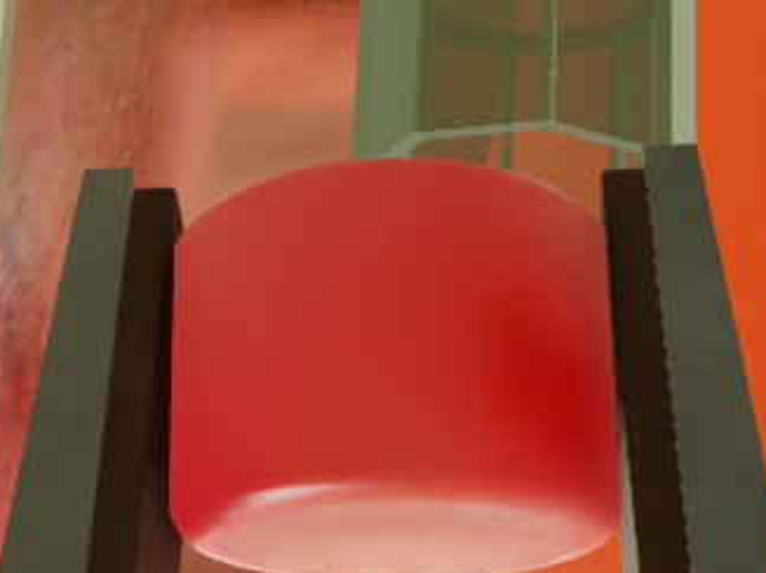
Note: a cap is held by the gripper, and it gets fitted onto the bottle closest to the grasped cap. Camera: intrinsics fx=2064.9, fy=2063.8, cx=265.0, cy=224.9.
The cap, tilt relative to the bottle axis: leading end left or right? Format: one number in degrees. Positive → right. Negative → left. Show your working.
Leading end at [391, 233]
20 mm back along its center line: [396, 503]
If it were straight, that would be at [376, 501]
The difference has a component of 19.5 px right
At about 14.52 px/mm, that's 19.5 / 14.52 = 1.3 mm
Its tail end leans asin(1.3 / 20) = 4° that way, so its leading end points left
Final answer: -4
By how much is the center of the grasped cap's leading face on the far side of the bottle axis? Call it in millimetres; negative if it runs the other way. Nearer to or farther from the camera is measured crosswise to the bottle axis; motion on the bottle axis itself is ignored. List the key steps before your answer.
Leading end at [391, 233], bottle at [523, 192]
Gap along the axis ≈ 5.7 mm
Pushed straight on, it lands at [395, 161]
Its miss has a component of 26.2 px toward the camera
Scale that way ≈ 5.35 px/mm
Offset = 26.2 / 5.35 = 4.9 mm
Final answer: -4.9
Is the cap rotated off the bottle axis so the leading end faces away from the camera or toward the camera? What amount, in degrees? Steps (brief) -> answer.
If it were straight, the cap would be seen about 68° from end-on
It's seen about 69° from end-on
Its tail end leans 69 - 68 = 1° away from the camera, so its leading end points toward the camera
Final answer: toward, 1°
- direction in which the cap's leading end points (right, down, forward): [0.01, -0.93, 0.37]
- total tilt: 4°
